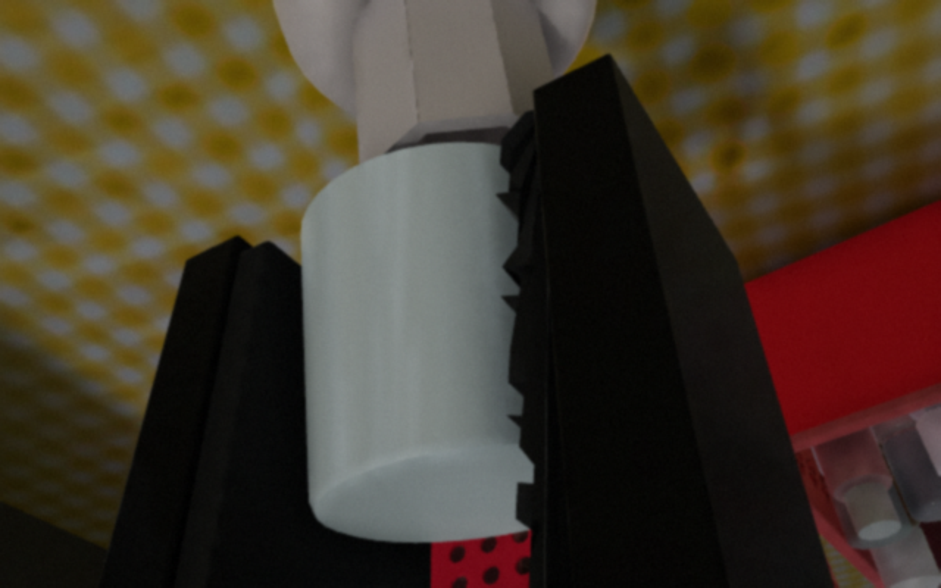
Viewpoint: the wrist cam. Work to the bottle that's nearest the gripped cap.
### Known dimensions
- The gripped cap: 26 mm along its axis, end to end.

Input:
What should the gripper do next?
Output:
Swing the gripped cap's back end 8 deg toward the camera, pivoting on its leading end. Shift the gripped cap 2.8 mm right and 1.8 mm toward the camera. Then slide it straight on.
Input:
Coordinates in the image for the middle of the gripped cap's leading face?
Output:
(442, 227)
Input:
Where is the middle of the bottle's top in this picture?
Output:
(468, 195)
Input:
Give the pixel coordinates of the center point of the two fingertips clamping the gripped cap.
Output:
(463, 269)
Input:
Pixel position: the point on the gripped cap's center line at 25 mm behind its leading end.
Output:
(474, 491)
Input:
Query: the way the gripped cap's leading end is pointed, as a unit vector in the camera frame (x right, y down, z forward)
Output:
[-0.12, -0.87, 0.48]
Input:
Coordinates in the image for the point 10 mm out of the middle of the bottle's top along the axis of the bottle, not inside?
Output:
(481, 280)
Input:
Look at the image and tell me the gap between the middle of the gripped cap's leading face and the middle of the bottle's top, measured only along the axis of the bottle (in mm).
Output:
1.9 mm
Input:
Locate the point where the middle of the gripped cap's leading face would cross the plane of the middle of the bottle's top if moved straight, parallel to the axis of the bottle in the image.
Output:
(440, 212)
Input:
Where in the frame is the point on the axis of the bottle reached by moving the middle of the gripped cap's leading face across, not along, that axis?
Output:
(470, 210)
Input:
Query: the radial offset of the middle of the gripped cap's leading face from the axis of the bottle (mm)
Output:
3.3 mm
